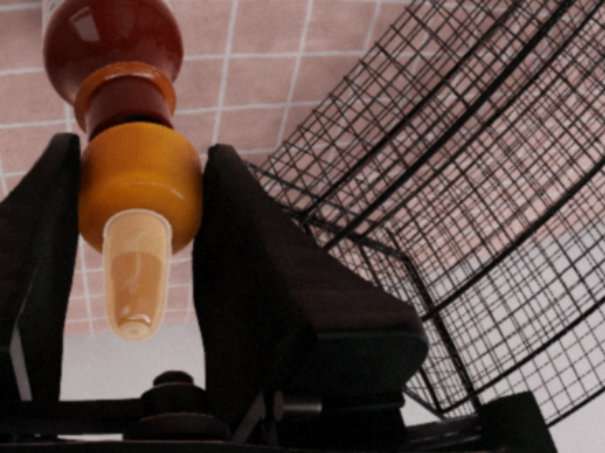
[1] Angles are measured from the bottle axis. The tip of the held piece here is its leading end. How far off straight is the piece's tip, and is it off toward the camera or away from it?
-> 5°, away from the camera
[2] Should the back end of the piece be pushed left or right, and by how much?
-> Right, 8°
